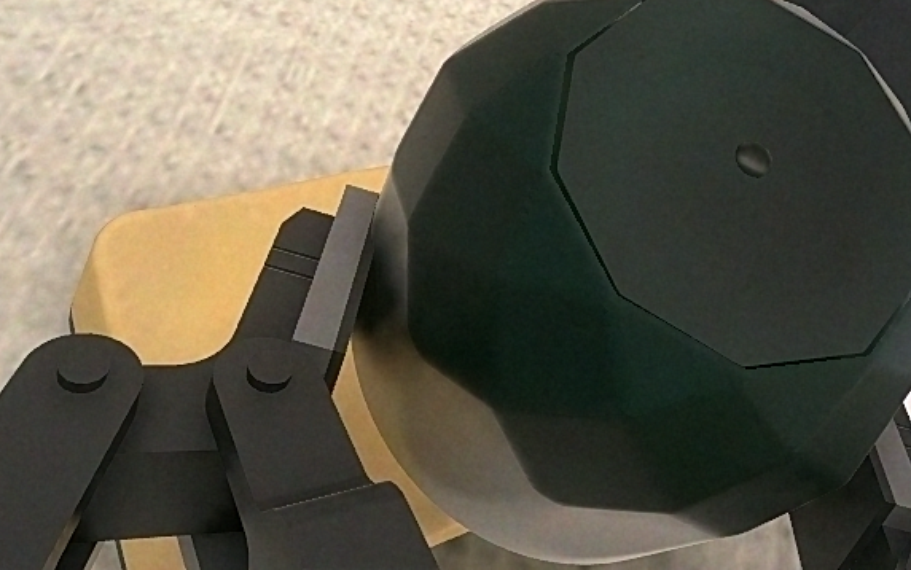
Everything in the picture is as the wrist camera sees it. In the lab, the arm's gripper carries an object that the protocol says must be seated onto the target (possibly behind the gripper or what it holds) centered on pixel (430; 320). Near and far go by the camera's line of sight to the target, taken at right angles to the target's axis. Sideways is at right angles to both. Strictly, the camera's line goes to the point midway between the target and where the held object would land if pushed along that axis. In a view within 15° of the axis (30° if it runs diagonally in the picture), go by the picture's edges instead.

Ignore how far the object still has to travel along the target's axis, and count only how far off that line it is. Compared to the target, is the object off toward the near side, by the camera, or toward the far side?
Toward the near side, 1.9 mm.
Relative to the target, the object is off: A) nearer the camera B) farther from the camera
A
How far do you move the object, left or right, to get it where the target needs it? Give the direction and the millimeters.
19.1 mm left
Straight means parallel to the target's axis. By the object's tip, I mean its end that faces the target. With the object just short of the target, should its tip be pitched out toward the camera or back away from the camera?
Out toward the camera
